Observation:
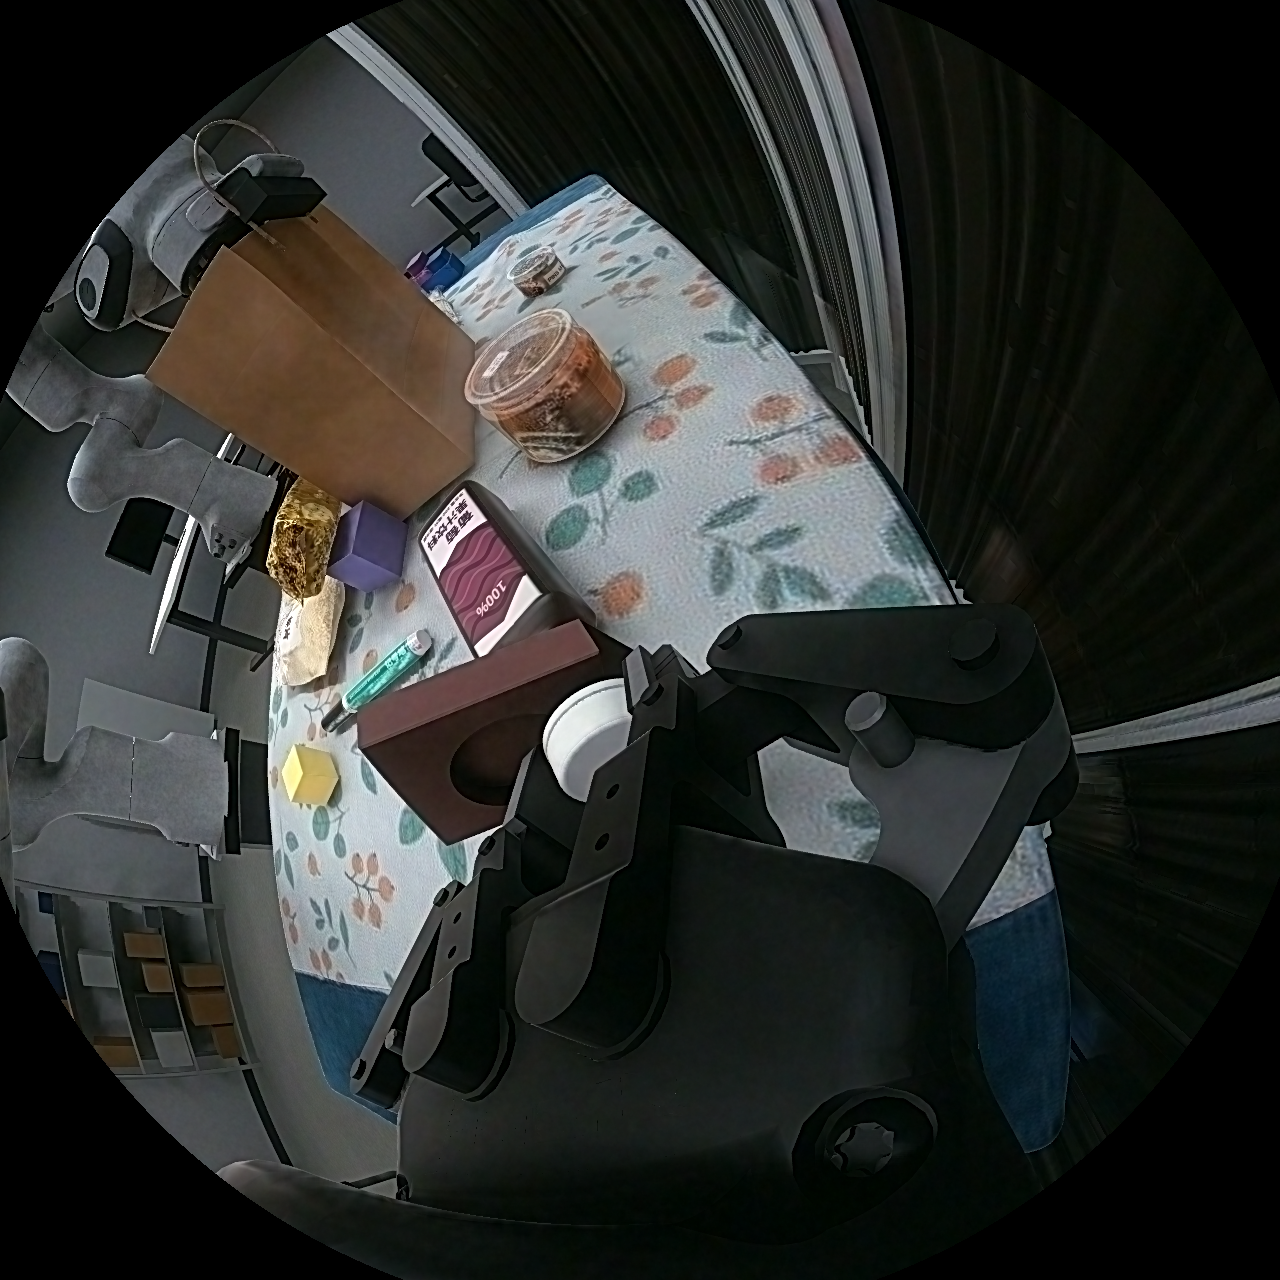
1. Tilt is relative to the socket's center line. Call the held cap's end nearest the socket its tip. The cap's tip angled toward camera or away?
away

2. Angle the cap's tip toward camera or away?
toward

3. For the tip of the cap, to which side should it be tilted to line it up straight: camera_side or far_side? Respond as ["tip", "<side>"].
["tip", "camera_side"]

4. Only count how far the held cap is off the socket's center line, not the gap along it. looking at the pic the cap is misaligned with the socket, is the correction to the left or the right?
to the left

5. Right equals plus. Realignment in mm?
-28.8 mm

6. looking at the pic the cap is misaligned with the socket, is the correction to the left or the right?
to the left

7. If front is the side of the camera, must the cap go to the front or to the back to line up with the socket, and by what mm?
To the back, 9.4 mm.

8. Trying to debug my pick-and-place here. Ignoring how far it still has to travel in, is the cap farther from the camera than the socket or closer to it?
Closer

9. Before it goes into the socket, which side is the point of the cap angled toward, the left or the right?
It's angled toward the right.

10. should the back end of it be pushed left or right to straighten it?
right

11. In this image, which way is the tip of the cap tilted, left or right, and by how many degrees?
Right, 2.2 degrees
